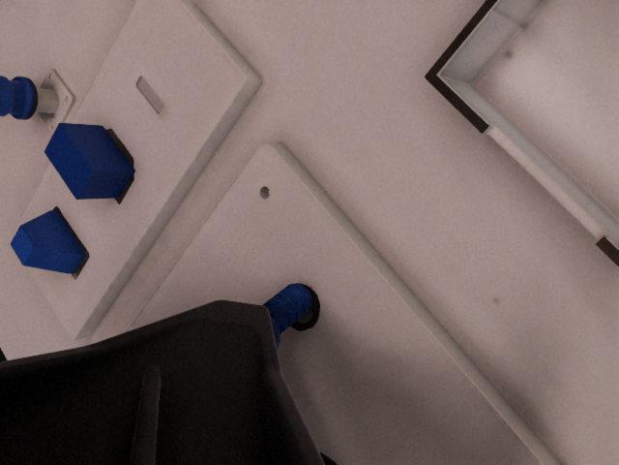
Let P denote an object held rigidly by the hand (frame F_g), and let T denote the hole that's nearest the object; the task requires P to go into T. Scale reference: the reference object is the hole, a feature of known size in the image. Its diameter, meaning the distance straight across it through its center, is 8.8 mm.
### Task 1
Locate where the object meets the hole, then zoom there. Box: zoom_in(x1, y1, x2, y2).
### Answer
zoom_in(240, 250, 340, 350)
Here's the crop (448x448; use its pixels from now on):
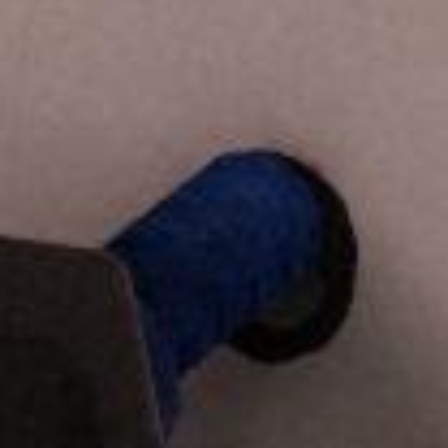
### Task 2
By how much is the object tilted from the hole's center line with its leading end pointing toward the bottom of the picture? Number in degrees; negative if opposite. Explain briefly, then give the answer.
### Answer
Leading end at (260, 213)
10 mm back along its center line: (174, 285)
If it were straight, that would be at (157, 242)
The difference has a component of 45.9 px toward the bottom of the picture
At about 18.22 px/mm, that's 45.9 / 18.22 = 2.5 mm
Its tail end leans asin(2.5 / 10) = 14° that way, so its leading end points toward the top of the picture
=> -14
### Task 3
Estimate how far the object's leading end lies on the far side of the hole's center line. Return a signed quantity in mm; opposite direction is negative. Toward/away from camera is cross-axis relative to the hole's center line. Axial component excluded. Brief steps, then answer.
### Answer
Leading end at (260, 213), hole at (267, 256)
Gap along the axis ≈ 2.3 mm
Pushed straight in, it lands at (283, 207)
Its miss has a component of 28.9 px to the near side
Scale that way ≈ 13.6 px/mm
Offset = 28.9 / 13.6 = 2.1 mm
=> -2.1
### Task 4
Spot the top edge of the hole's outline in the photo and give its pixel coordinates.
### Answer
(247, 183)
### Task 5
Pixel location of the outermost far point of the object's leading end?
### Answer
(205, 230)
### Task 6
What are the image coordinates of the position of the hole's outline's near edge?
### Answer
(325, 240)
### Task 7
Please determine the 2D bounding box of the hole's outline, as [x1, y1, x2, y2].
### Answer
[208, 182, 328, 330]
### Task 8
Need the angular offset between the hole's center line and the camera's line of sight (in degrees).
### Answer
37 degrees
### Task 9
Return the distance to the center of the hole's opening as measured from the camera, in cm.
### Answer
17.6 cm
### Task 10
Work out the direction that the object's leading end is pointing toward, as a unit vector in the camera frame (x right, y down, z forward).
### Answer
[0.47, -0.31, 0.83]
